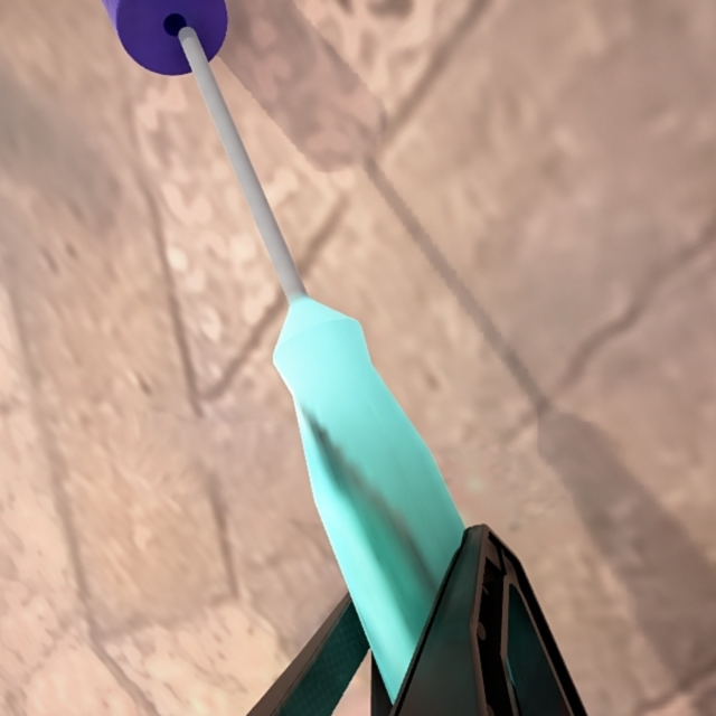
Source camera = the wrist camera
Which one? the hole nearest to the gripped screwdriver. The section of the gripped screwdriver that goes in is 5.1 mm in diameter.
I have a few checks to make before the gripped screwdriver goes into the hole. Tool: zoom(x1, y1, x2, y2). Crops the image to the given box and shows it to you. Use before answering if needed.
zoom(120, 0, 240, 120)
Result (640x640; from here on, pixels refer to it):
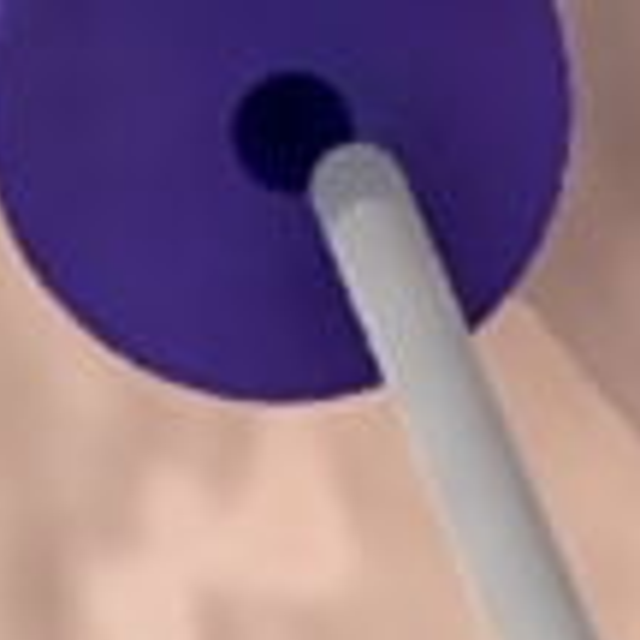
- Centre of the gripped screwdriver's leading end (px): (356, 187)
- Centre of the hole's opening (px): (293, 134)
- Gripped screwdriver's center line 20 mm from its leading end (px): (464, 444)
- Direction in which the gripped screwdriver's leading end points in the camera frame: [-0.39, -0.87, 0.30]
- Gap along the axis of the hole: 3 mm
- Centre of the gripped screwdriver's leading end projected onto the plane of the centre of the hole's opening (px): (338, 152)
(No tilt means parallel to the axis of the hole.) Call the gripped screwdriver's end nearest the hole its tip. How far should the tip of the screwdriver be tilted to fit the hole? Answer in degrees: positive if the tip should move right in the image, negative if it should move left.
-4°
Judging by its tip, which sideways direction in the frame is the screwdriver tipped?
Right
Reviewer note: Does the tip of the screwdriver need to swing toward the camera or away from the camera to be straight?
The tip needs to swing 4° away from the camera.
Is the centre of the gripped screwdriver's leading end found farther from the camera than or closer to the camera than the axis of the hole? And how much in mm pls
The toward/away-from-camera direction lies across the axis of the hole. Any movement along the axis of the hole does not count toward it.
2 mm farther
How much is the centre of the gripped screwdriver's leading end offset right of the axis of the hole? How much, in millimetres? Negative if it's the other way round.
+2
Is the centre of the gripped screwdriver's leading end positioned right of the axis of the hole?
Yes
